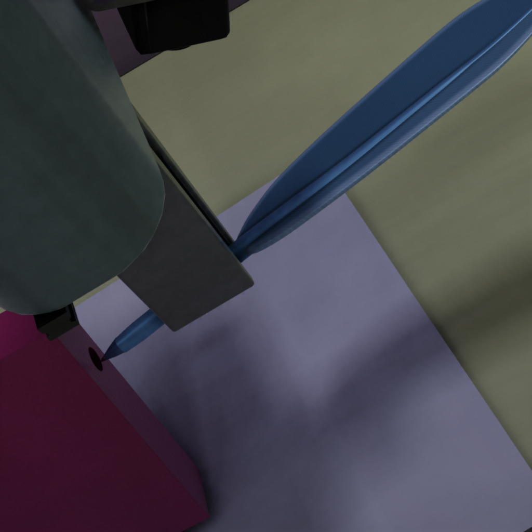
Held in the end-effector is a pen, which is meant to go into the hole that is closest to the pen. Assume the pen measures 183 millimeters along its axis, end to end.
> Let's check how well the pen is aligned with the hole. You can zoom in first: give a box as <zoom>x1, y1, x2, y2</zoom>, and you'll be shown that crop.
<zoom>60, 270, 200, 410</zoom>
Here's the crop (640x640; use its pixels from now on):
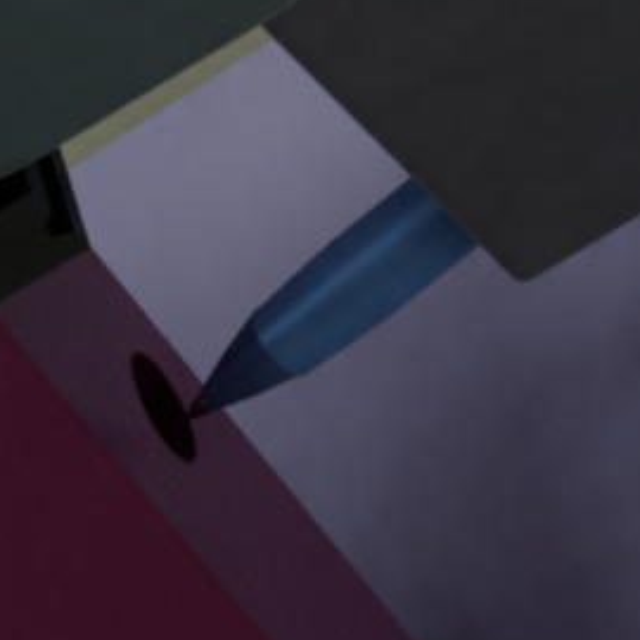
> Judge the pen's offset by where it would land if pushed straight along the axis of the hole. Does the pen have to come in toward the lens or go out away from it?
out
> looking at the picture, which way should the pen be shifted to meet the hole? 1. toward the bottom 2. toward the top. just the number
2
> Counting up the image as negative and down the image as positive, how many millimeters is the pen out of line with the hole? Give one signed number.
+1.5 mm
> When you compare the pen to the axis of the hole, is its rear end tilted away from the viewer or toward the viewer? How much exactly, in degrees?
7 degrees toward
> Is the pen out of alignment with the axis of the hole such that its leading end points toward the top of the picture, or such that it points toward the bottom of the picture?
down
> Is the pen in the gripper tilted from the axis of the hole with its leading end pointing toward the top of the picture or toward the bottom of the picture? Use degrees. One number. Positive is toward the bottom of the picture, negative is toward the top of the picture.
+10
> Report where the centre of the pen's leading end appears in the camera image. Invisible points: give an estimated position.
[187, 417]
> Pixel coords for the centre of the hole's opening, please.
[163, 407]
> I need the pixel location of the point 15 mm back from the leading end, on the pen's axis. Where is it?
[342, 291]
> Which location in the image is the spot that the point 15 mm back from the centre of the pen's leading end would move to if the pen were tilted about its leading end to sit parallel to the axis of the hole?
[369, 320]
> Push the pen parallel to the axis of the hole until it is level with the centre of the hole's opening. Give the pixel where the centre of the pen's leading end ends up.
[157, 434]
